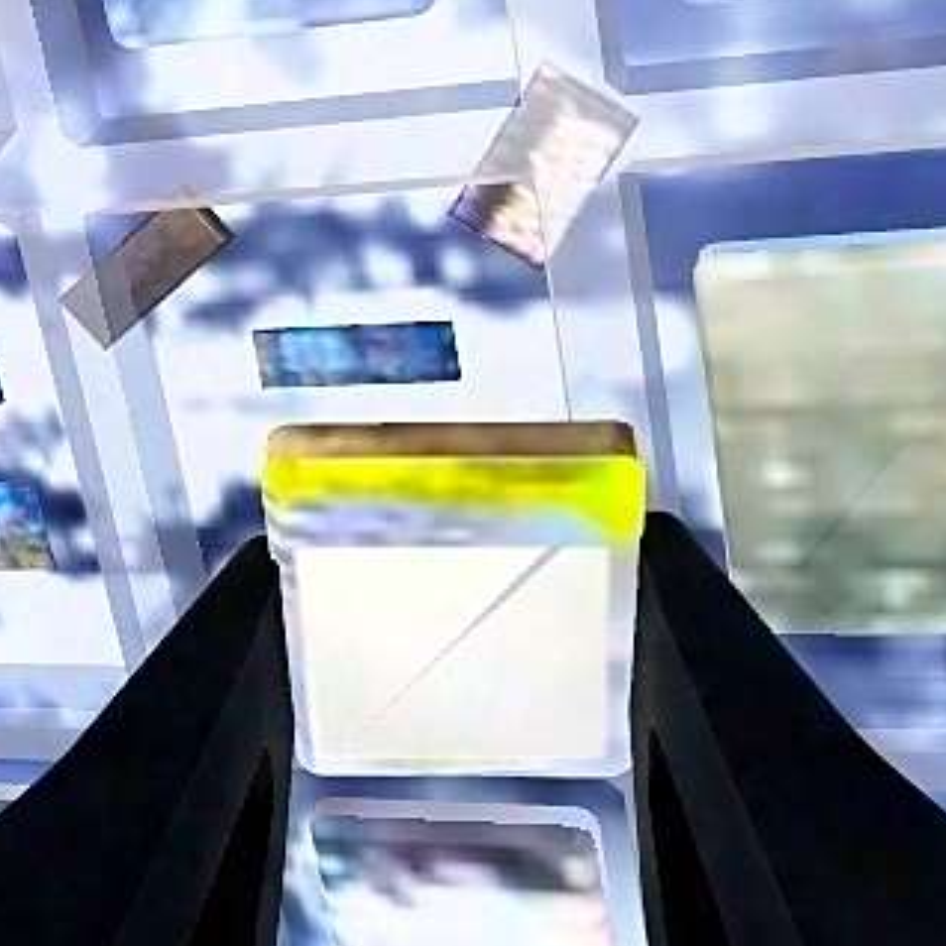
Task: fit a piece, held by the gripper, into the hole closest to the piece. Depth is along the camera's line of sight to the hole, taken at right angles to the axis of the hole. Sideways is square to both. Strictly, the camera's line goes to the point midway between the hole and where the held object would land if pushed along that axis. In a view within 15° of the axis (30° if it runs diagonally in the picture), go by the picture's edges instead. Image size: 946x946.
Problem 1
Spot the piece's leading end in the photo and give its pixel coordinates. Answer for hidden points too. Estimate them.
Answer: (459, 581)
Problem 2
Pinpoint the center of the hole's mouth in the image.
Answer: (349, 471)
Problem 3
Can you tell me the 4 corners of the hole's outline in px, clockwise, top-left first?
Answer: (80, 215), (534, 179), (614, 723), (198, 712)
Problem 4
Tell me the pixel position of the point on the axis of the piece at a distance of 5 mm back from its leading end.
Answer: (458, 633)
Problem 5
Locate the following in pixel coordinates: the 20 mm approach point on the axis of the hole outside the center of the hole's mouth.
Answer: (267, 624)
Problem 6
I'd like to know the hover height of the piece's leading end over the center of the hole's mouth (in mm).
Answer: 5.8 mm
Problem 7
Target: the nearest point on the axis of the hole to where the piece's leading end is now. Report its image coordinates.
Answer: (329, 510)
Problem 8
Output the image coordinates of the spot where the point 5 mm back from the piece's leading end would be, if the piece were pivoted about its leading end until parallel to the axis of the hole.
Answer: (445, 621)
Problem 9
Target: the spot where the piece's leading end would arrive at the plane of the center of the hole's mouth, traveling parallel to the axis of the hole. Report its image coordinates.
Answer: (474, 538)
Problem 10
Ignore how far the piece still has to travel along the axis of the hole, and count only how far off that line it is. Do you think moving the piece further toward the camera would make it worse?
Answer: No
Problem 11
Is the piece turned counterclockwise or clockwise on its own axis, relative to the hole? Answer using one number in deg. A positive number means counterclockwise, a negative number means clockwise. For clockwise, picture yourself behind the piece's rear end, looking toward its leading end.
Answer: -8
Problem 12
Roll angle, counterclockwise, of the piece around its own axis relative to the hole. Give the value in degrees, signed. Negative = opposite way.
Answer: -8
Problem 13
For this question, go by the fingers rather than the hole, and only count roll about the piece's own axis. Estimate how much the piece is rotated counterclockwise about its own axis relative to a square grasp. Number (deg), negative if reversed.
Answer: 1
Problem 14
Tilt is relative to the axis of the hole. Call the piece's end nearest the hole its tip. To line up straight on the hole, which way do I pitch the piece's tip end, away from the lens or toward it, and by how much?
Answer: Away from the lens, 7°
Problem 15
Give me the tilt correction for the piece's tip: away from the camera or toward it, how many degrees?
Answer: Away from the camera, 7°
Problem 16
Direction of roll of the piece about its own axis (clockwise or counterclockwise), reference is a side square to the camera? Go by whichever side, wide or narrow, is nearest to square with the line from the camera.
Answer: counterclockwise
